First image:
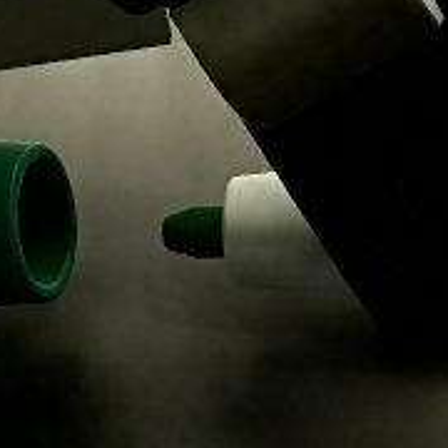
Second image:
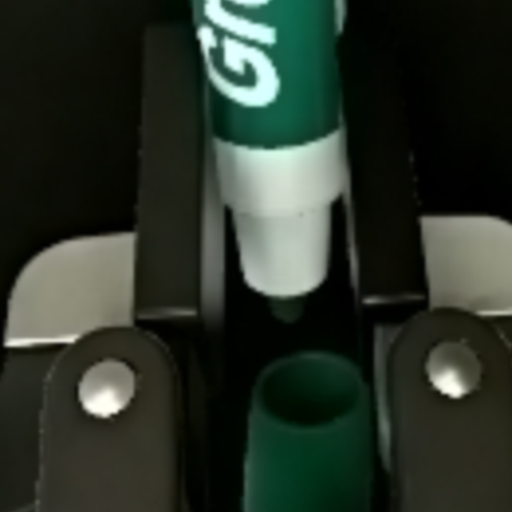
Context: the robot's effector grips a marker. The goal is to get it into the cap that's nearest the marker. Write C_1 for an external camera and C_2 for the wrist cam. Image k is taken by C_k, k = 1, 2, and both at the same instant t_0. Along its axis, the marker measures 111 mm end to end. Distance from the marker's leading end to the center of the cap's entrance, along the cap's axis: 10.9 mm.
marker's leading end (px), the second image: (288, 315)
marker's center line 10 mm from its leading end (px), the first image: (263, 231)
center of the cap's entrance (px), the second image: (311, 388)

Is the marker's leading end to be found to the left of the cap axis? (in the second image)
yes
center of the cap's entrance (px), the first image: (46, 222)
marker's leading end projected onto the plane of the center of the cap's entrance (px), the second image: (291, 379)
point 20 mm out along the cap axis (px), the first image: (246, 220)
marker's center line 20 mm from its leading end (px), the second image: (280, 187)
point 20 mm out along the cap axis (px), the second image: (307, 267)
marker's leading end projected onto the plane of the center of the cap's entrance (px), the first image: (60, 233)

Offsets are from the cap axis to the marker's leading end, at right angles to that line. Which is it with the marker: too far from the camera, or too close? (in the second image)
Too far from the camera, 2.0 mm.

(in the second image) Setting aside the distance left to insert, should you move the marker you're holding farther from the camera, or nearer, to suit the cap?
Nearer
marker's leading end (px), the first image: (165, 233)
